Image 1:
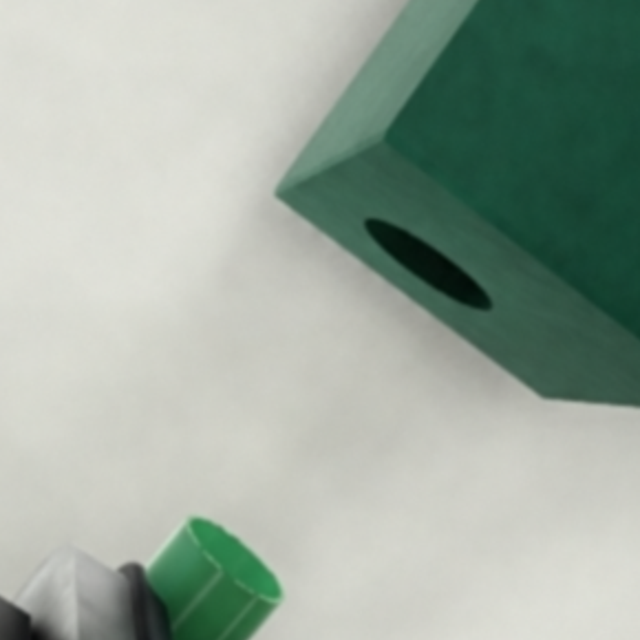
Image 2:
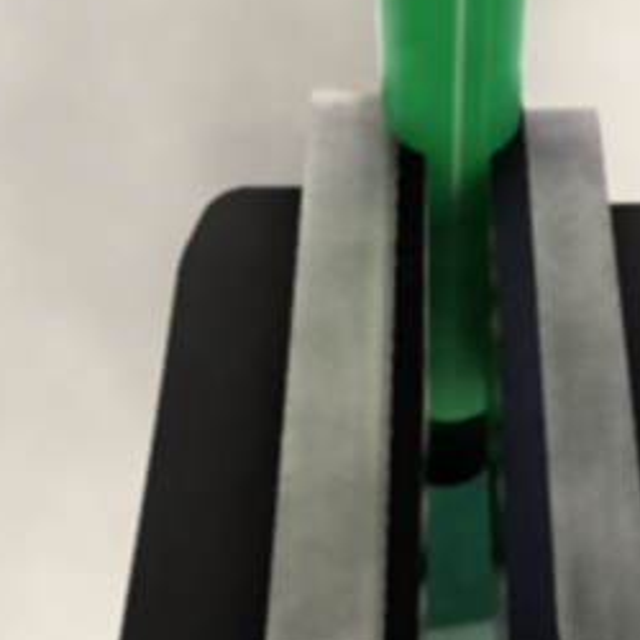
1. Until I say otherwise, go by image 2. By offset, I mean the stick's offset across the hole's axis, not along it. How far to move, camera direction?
2 mm away from the camera.
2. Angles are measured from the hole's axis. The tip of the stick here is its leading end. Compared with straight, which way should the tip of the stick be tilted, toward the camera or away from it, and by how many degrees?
Away from the camera, 16°
